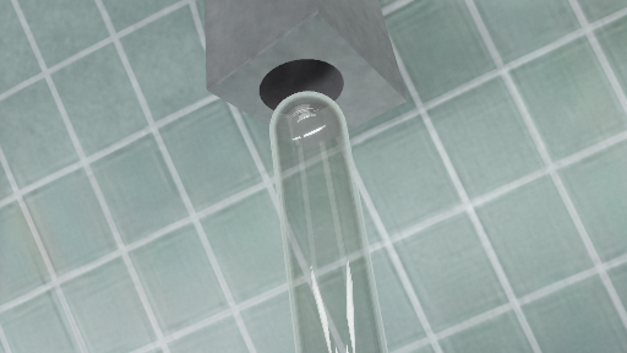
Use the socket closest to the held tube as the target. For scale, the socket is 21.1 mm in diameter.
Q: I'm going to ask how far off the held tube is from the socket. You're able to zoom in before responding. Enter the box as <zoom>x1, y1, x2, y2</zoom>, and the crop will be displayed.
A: <zoom>120, 0, 460, 340</zoom>
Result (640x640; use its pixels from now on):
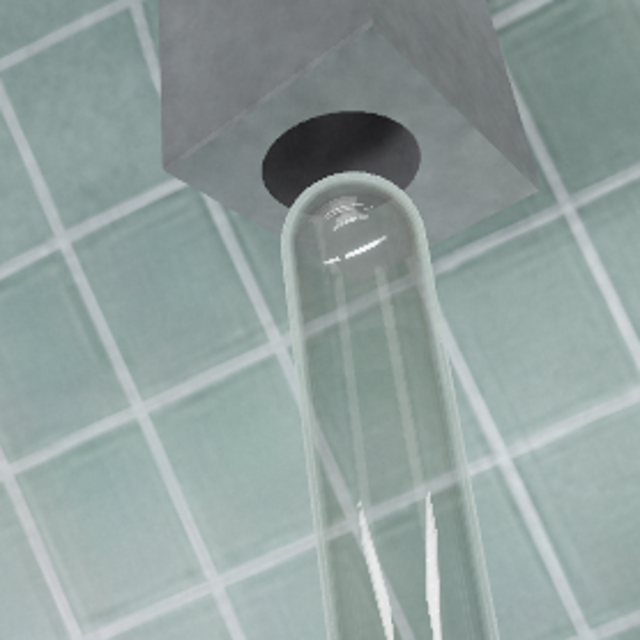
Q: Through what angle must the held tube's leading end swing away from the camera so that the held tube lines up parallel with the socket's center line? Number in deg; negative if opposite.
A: 9
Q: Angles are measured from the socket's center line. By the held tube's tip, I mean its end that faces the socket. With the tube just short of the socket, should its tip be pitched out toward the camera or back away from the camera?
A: Back away from the camera
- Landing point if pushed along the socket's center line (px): [343, 178]
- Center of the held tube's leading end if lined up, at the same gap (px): [342, 171]
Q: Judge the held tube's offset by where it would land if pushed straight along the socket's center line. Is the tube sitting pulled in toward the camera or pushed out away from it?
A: Pushed out away from the camera, 2.2 mm.
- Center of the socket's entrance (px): [341, 168]
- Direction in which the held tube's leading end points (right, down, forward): [-0.14, -0.94, 0.31]
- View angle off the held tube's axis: 61 degrees
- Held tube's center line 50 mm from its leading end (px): [402, 566]
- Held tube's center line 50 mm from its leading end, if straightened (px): [402, 558]
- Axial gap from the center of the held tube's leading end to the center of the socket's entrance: 0.6 mm
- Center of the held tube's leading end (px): [344, 182]
